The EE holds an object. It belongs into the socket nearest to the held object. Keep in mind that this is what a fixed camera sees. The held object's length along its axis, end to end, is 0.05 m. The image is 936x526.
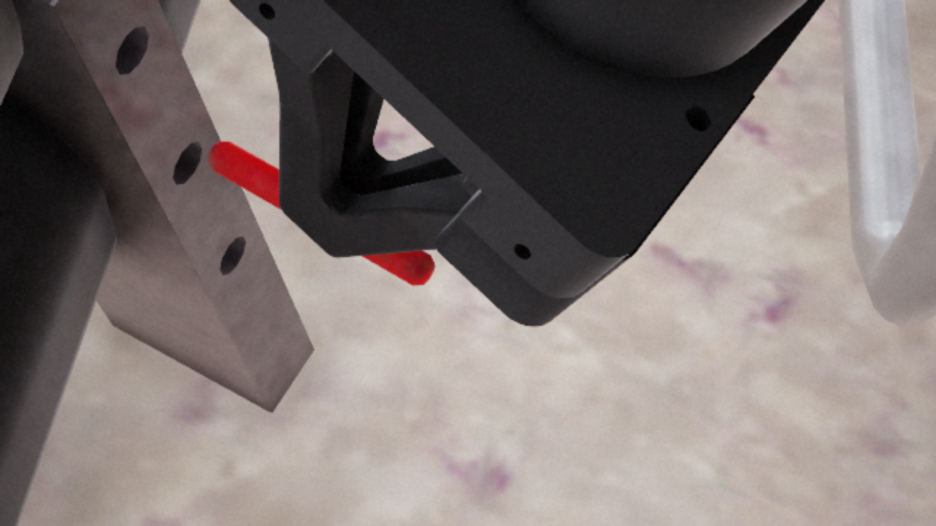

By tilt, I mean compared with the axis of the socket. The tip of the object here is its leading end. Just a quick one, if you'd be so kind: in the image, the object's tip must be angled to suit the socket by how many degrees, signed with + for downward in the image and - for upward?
+2°
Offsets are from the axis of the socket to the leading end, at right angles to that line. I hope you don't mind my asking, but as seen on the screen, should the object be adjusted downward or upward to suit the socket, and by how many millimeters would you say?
Downward, 4.2 mm
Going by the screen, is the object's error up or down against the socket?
The error is up on the screen.
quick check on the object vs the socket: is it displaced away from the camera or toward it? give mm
toward the camera, 8.9 mm
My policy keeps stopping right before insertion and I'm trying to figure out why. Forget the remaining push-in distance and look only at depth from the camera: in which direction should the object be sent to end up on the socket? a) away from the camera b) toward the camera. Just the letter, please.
a
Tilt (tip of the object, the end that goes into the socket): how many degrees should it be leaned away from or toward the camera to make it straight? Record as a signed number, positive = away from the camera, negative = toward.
-3°
